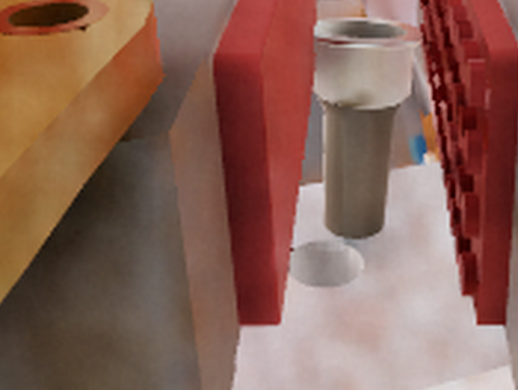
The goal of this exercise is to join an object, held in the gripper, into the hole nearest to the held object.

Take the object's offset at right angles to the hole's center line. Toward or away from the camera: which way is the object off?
Away from the camera
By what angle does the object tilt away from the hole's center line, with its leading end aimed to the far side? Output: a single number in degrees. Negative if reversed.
-9
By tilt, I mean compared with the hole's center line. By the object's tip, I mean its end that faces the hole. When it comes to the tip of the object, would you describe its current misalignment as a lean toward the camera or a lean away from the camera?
Toward
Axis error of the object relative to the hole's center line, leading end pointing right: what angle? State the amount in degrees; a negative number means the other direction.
-1
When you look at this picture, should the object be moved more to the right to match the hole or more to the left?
left
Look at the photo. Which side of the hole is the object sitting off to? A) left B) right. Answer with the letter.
B
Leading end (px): (353, 227)
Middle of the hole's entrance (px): (324, 263)
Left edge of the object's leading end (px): (322, 226)
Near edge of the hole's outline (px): (323, 288)
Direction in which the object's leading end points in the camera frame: [-0.05, 0.96, 0.29]
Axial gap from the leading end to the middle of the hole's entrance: 2 mm
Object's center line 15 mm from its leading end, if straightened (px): (356, 130)
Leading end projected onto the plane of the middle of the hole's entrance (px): (353, 241)
